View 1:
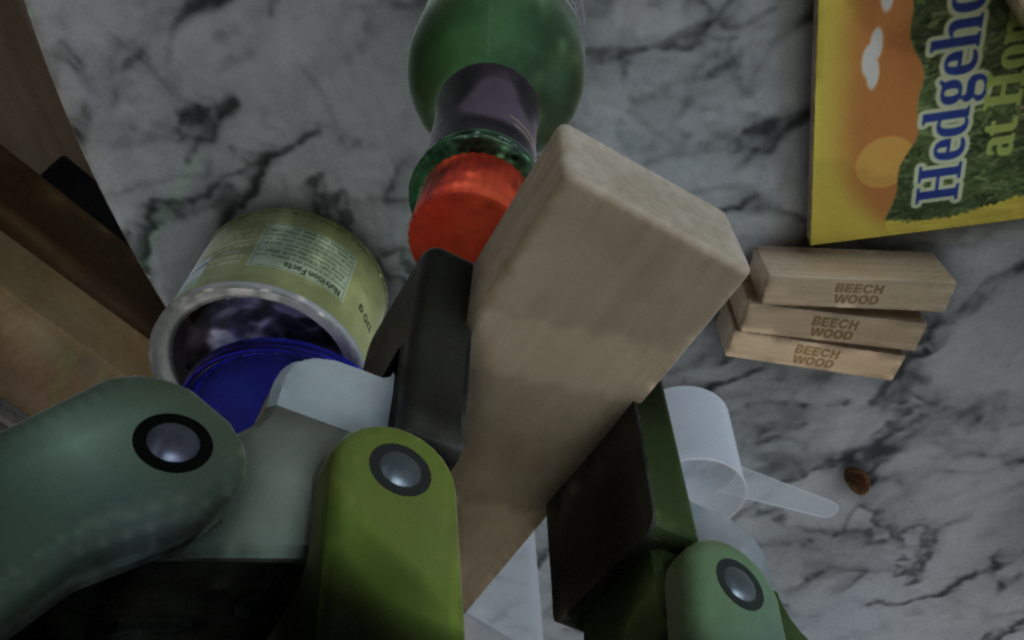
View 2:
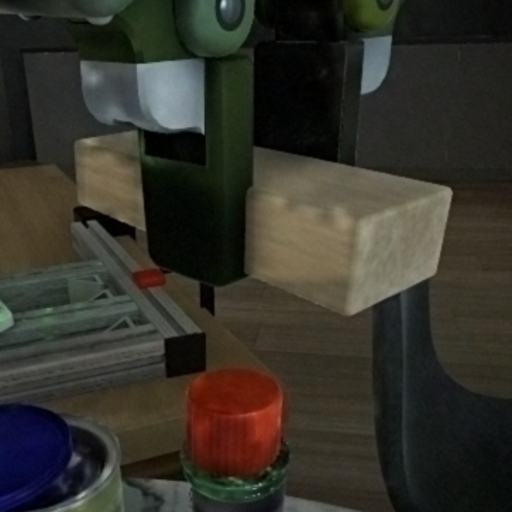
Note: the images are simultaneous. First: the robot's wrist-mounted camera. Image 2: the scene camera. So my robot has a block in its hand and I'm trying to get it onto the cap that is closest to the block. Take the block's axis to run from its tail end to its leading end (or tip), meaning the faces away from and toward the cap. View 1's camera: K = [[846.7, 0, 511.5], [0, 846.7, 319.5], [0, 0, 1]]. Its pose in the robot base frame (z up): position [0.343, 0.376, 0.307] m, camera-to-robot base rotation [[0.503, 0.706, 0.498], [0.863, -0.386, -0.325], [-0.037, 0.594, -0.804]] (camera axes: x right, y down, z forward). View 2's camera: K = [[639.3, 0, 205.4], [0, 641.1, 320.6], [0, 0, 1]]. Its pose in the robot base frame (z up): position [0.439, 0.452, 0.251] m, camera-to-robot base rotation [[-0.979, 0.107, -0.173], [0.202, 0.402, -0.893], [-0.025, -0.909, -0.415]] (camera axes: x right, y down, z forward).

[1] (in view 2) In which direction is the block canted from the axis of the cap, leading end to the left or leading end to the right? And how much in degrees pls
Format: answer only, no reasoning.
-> Left, 1.2 degrees
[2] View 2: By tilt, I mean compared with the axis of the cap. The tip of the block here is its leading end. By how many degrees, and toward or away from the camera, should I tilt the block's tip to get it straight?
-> 2.6 degrees, toward the camera.
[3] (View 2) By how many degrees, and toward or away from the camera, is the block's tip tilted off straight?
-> 2.6 degrees, away from the camera.
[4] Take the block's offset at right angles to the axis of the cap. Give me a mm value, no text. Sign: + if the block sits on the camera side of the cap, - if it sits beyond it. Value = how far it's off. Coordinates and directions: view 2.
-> 8.5
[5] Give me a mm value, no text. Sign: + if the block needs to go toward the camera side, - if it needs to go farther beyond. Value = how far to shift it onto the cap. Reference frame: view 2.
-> -8.5
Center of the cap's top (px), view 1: (468, 245)
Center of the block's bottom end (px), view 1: (502, 373)
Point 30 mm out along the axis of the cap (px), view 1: (453, 344)
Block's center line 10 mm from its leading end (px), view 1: (501, 418)
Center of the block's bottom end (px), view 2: (234, 239)
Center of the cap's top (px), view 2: (234, 389)
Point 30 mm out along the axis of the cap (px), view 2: (233, 270)
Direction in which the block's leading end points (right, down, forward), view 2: [0.01, 0.89, 0.46]
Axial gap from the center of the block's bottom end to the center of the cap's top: 39.6 mm
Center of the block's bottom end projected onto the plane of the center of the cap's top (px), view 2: (235, 408)
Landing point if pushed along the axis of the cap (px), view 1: (512, 234)
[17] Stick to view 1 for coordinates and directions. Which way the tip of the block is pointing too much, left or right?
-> It points too much to the left.
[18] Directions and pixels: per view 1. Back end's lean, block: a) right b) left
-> a
